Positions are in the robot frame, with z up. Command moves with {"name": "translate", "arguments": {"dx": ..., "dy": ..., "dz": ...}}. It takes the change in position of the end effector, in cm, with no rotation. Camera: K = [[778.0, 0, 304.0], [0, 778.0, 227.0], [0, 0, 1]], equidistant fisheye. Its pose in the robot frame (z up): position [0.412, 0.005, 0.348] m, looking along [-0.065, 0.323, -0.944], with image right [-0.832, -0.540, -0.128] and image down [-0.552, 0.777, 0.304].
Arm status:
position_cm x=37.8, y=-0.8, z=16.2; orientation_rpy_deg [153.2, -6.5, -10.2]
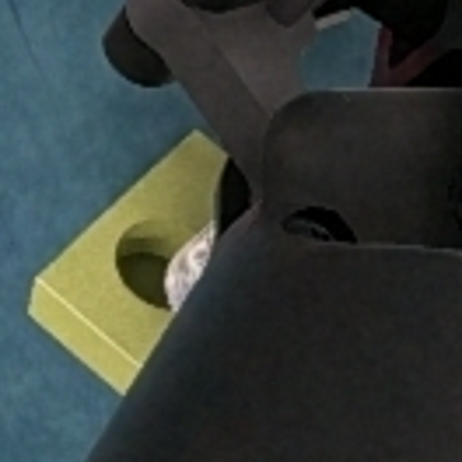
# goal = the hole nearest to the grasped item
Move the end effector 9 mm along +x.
{"name": "translate", "arguments": {"dx": 0.9, "dy": 0.0, "dz": 0.0}}
